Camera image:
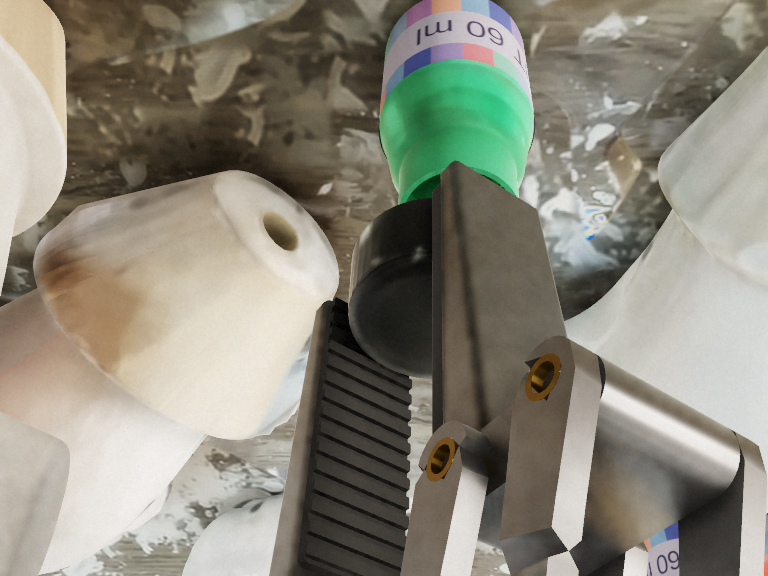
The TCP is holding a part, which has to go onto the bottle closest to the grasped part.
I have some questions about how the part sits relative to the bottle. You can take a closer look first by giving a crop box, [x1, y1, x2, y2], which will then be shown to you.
[240, 40, 560, 360]
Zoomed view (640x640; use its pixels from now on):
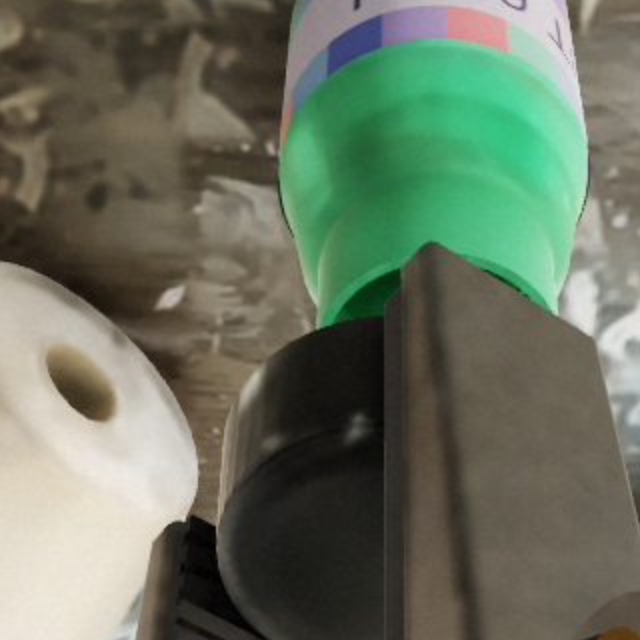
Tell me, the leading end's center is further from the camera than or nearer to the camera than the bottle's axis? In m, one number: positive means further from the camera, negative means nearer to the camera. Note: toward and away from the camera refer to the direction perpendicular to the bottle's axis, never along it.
-0.002
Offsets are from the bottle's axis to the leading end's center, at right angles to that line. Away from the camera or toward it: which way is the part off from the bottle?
toward
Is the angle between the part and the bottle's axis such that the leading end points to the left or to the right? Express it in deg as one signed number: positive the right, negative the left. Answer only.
0
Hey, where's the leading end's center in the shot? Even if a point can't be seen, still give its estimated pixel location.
[392, 450]
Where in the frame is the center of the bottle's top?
[437, 356]
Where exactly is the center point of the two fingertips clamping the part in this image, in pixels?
[363, 457]
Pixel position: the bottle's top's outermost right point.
[563, 353]
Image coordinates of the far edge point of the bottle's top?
[438, 452]
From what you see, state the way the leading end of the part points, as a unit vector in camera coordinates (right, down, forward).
[0.04, -0.66, 0.75]
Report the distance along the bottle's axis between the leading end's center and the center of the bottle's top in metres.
0.019 m
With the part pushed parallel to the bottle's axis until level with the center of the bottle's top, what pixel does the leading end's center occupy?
[392, 341]
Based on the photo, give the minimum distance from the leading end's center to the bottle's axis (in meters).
0.006 m
